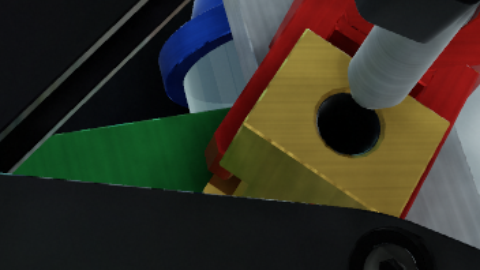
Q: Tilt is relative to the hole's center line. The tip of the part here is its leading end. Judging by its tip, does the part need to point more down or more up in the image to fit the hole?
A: down
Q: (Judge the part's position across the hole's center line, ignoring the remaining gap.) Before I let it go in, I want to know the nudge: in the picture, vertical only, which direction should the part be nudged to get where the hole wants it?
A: Up
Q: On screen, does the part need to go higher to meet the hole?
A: Yes
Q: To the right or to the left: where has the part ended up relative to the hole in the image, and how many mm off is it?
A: To the left, 2.1 mm
